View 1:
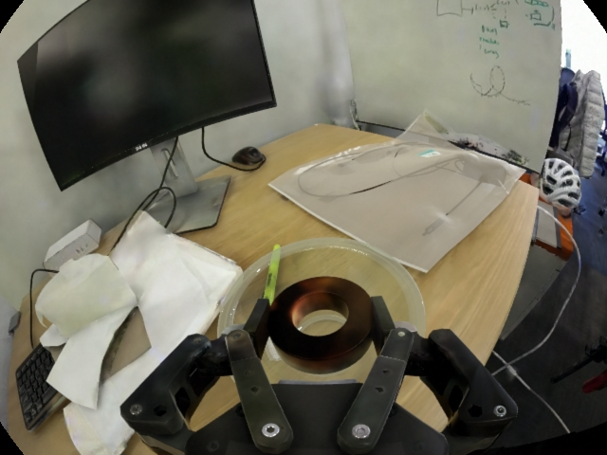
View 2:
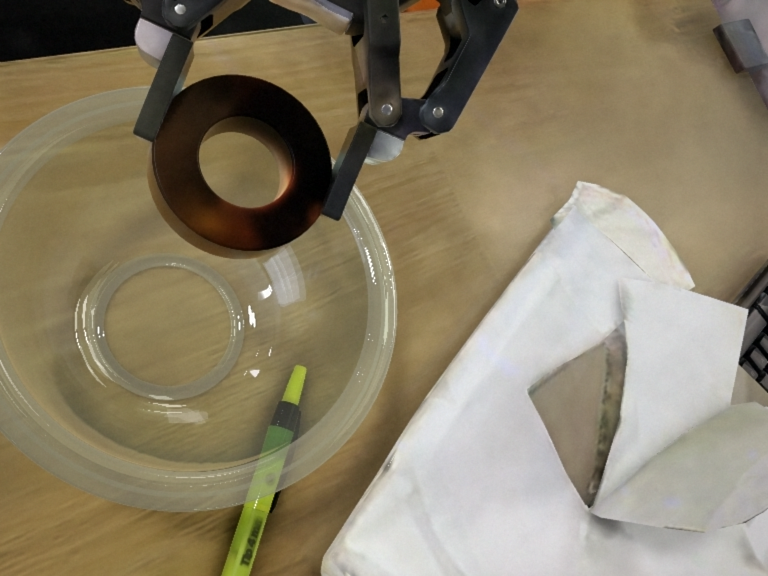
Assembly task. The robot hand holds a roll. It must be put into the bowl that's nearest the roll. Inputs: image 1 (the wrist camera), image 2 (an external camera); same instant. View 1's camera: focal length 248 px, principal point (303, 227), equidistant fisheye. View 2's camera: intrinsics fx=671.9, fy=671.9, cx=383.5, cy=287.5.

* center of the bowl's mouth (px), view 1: (319, 310)
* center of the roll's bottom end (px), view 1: (322, 330)
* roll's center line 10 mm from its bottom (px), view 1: (321, 320)
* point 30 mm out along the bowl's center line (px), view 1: (315, 289)
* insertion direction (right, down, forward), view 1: [0.16, 0.76, 0.63]
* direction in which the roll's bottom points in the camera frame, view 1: [0.15, 0.85, 0.50]
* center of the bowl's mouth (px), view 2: (202, 278)
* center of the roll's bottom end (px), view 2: (236, 175)
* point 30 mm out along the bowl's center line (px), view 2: (220, 254)
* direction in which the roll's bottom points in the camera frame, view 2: [-0.42, 0.13, 0.90]
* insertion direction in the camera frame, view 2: [-0.46, 0.28, 0.84]
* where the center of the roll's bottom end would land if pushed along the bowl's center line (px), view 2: (217, 204)
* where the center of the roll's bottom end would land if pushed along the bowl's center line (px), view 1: (326, 346)

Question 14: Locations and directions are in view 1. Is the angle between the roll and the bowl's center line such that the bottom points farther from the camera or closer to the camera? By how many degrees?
9° closer

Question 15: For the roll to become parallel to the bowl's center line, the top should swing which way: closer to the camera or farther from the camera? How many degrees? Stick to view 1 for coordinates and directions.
9° closer

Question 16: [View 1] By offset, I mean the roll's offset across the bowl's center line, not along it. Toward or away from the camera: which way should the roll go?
Away from the camera

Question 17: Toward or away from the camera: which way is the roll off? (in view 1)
Toward the camera
